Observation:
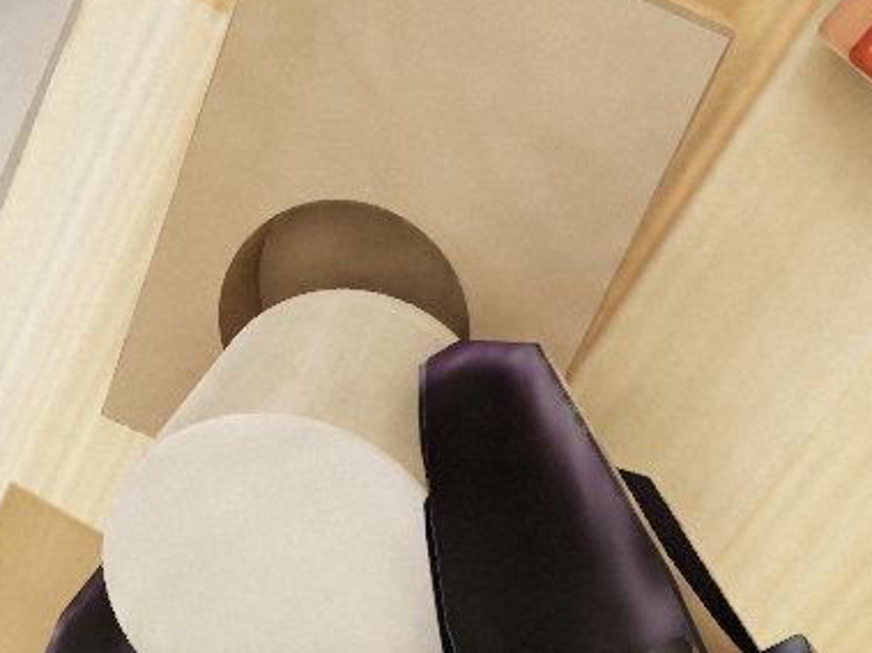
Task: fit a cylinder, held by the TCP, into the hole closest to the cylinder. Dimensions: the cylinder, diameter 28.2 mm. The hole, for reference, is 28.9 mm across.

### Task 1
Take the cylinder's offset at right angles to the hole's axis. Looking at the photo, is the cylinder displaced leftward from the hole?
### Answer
No
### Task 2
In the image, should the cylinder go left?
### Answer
Yes
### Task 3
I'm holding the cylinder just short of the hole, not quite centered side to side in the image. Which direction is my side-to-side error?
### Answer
Rightward.
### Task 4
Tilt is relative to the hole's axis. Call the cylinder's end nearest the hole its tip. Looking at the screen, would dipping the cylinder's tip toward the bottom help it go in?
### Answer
Yes
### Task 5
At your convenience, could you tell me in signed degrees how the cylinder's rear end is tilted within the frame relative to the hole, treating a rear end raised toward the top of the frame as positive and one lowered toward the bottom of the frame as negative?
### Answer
-3°
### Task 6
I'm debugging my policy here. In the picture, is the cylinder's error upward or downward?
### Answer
Downward
